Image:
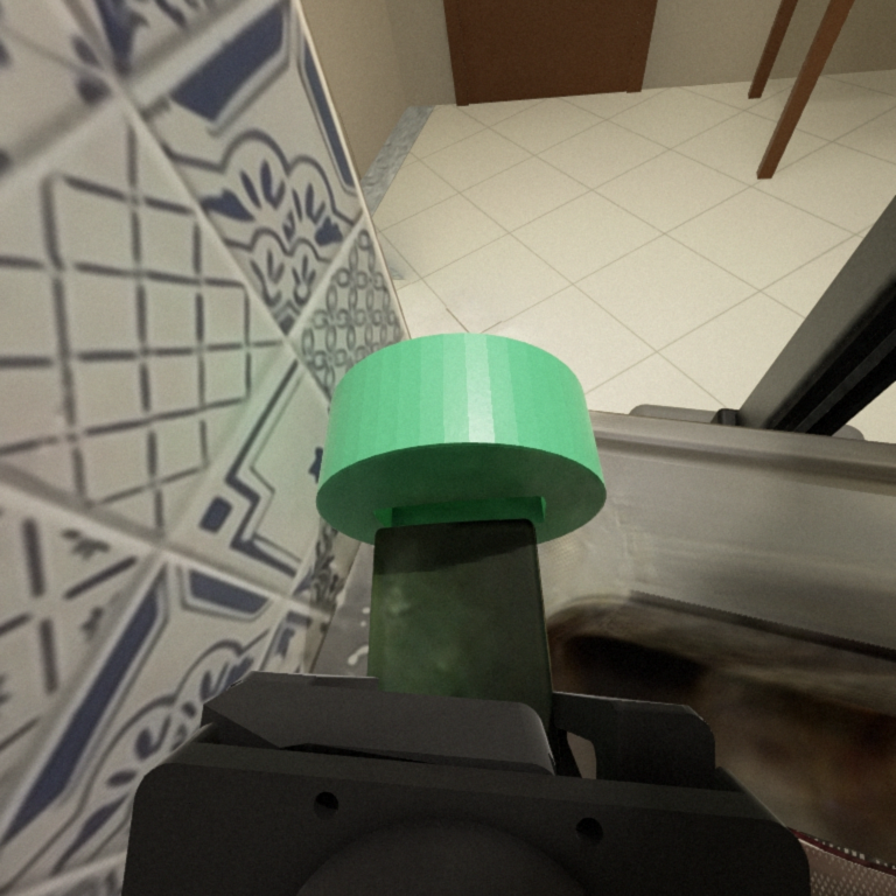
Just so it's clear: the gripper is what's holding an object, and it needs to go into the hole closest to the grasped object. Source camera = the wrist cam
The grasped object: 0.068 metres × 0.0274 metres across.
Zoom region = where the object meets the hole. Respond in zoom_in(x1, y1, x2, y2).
zoom_in(250, 420, 560, 730)
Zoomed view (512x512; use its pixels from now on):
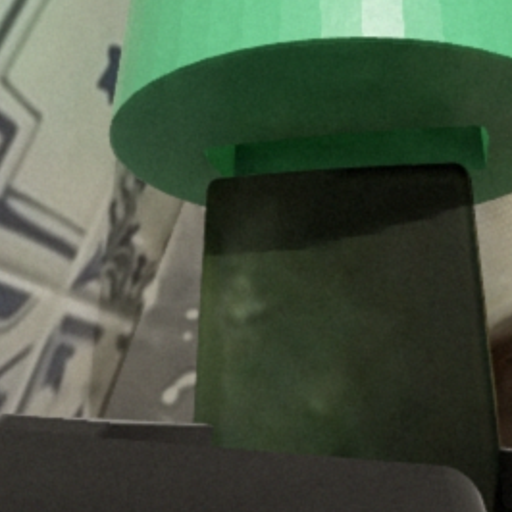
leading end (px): (339, 177)
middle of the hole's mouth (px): (347, 157)
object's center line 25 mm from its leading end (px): (342, 276)
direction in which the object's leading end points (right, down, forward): [-0.02, -0.90, 0.44]
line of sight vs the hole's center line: 68.8°
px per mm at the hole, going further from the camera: 1.4
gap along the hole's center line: 4.8 mm
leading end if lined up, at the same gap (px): (348, 175)
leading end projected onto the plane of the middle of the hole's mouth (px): (338, 160)
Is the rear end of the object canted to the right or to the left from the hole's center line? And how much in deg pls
right, 0.3°
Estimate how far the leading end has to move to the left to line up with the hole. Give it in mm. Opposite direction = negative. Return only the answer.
-2.4
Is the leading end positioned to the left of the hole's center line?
yes
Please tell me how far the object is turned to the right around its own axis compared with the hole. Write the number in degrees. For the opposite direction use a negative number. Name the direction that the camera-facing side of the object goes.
0.8
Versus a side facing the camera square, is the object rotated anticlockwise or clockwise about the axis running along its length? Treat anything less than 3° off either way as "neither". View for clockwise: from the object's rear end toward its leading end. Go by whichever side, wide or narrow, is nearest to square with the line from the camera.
anticlockwise
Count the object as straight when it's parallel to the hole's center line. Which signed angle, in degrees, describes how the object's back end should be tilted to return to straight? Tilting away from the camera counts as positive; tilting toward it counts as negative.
-4.5°
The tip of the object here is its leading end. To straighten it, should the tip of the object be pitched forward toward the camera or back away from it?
The tip should be pitched back away from the camera.
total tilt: 4.5°
